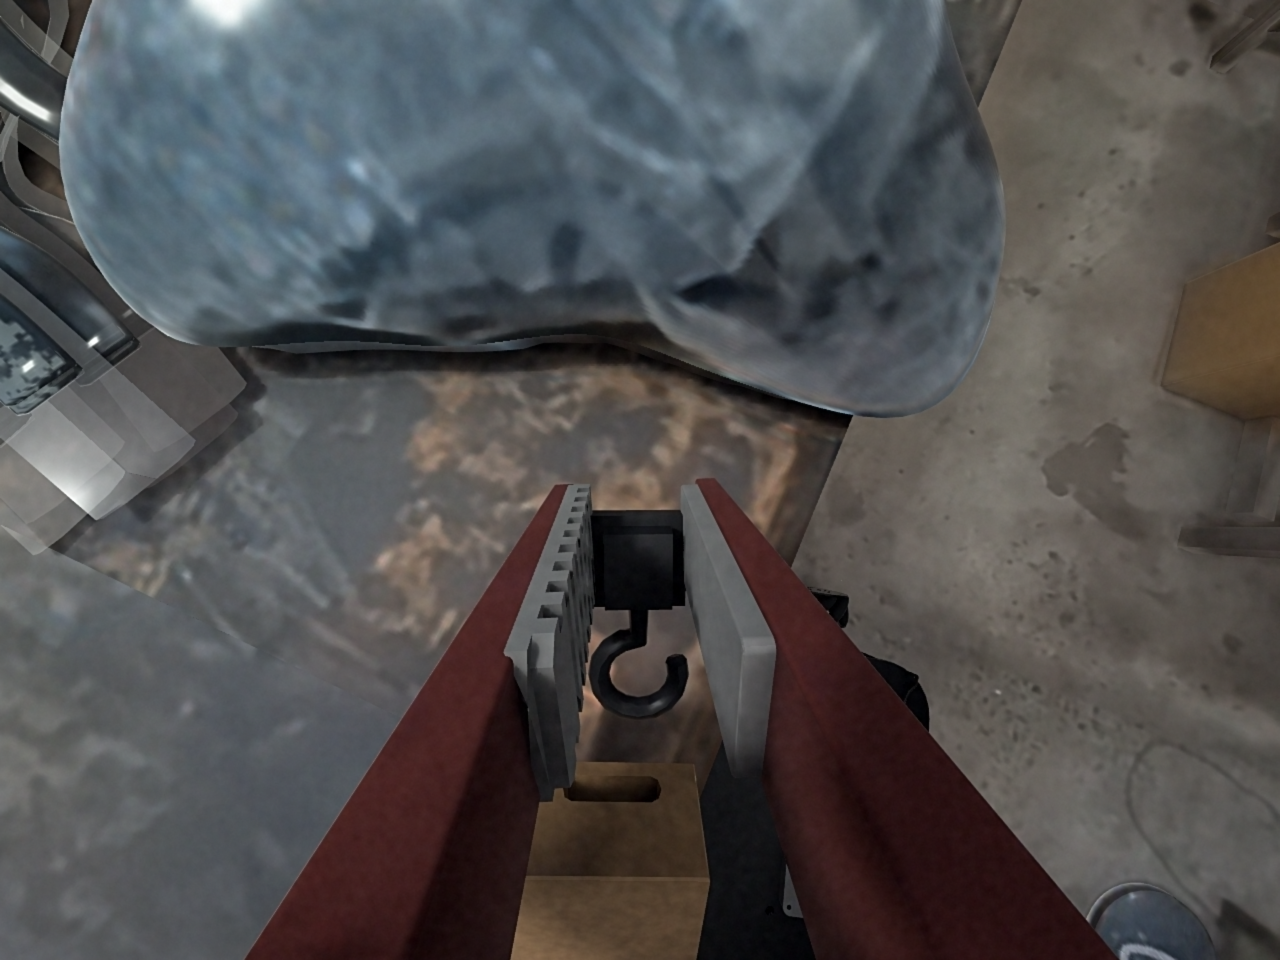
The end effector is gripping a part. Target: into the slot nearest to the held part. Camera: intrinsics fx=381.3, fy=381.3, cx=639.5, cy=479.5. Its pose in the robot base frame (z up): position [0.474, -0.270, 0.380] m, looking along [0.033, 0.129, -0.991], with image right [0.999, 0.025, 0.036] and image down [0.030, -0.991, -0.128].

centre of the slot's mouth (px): (612, 788)
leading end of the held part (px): (638, 717)
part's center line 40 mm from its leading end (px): (637, 530)
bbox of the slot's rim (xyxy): [562, 775, 661, 802]
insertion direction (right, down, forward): [-0.04, 0.94, 0.34]
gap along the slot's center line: 17.3 mm
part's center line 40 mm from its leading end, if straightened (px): (647, 547)
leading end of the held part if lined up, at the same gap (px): (613, 731)
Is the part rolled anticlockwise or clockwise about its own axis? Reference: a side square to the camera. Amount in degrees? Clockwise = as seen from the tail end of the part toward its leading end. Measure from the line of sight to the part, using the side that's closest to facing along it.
anticlockwise, 1°
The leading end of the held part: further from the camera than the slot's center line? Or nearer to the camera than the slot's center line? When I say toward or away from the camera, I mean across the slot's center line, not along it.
further
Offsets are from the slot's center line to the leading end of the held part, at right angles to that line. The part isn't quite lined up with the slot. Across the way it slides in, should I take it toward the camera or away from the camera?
toward
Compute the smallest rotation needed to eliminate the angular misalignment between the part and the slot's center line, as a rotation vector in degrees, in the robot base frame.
[10, 1, -2]
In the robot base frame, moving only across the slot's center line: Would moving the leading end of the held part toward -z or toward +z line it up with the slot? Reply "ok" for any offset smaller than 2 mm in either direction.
+z
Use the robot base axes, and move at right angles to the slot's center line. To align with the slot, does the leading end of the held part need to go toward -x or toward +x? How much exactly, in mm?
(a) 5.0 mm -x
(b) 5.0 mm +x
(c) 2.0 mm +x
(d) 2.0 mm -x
a
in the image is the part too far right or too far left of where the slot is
too far right
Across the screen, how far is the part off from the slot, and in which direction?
5.0 mm to the right
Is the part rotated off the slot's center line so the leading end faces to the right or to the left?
right
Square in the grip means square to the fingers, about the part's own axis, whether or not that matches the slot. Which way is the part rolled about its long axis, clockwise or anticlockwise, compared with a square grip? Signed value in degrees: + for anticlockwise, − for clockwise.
-1
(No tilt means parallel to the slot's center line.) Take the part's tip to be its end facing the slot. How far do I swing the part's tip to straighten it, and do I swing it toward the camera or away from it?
10°, away from the camera
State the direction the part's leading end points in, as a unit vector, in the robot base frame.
[0.04, -0.95, -0.30]
